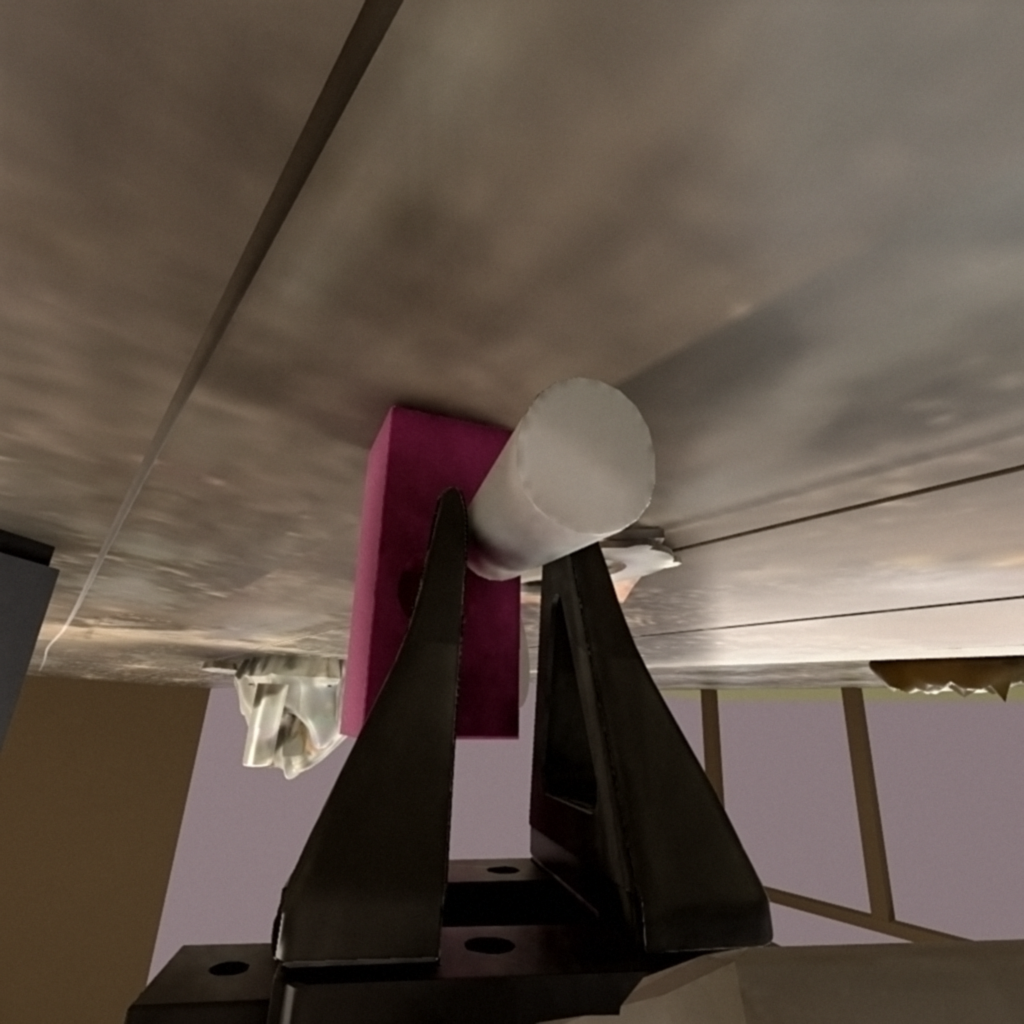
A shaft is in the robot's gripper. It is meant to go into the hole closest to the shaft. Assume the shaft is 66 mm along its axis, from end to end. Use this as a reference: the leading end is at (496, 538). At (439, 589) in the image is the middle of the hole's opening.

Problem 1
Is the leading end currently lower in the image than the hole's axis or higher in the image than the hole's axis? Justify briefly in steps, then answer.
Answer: Leading end at (496, 538), hole at (439, 589)
Gap along the axis ≈ 17.7 mm
Pushed straight in, it lands at (471, 556)
Its miss has a component of 35.9 px up in the image
Scale that way ≈ 3.86 px/mm
Offset = 35.9 / 3.86 = 9.3 mm
=> Higher
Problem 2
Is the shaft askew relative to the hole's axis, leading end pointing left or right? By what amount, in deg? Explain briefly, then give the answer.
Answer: Leading end at (496, 538)
50 mm back along its center line: (562, 485)
If it were straight, that would be at (613, 458)
The difference has a component of 49.3 px left
At about 5.69 px/mm, that's 49.3 / 5.69 = 8.7 mm
Its rear end leans asin(8.7 / 50) = 10° that way, so its leading end points right
=> 10 deg right
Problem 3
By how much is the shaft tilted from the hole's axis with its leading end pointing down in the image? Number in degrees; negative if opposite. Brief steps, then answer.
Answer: Leading end at (496, 538)
50 mm back along its center line: (562, 485)
If it were straight, that would be at (613, 458)
The difference has a component of 33.1 px down in the image
At about 5.97 px/mm, that's 33.1 / 5.97 = 5.5 mm
Its rear end leans asin(5.5 / 50) = 6° that way, so its leading end points up in the image
=> -6
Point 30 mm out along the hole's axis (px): (480, 562)
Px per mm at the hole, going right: 3.9
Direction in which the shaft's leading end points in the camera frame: [-0.23, 0.20, 0.95]
